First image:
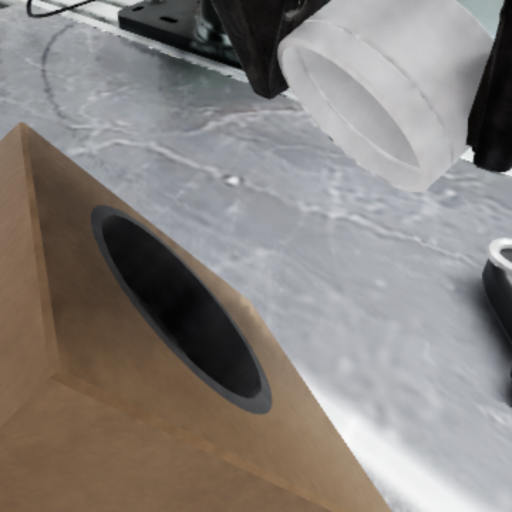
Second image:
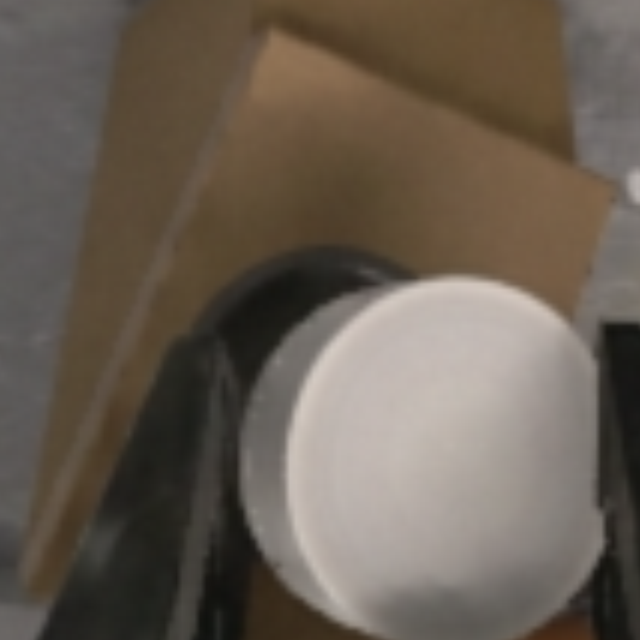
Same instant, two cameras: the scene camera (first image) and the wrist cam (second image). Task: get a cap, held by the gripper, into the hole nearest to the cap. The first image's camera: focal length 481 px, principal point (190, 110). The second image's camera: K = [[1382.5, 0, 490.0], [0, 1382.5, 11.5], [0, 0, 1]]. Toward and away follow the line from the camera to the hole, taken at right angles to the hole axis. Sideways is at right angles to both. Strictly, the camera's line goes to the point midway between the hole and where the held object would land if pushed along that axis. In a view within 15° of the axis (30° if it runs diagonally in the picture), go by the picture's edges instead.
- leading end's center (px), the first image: (344, 116)
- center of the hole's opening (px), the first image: (181, 296)
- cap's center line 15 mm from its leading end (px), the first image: (413, 56)
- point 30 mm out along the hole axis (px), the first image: (320, 158)
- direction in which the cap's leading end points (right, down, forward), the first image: [-0.76, 0.64, -0.09]
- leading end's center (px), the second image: (400, 451)
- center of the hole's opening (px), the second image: (325, 405)
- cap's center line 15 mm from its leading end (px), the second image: (455, 458)
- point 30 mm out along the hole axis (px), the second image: (399, 441)
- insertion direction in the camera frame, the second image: [-0.36, 0.14, 0.92]
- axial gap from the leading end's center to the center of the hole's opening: 37 mm
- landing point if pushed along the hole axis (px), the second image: (307, 404)
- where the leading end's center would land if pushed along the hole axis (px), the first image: (174, 285)
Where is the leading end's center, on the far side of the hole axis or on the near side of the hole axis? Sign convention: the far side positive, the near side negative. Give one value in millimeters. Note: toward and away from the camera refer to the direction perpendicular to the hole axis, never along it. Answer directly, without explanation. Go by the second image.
-2
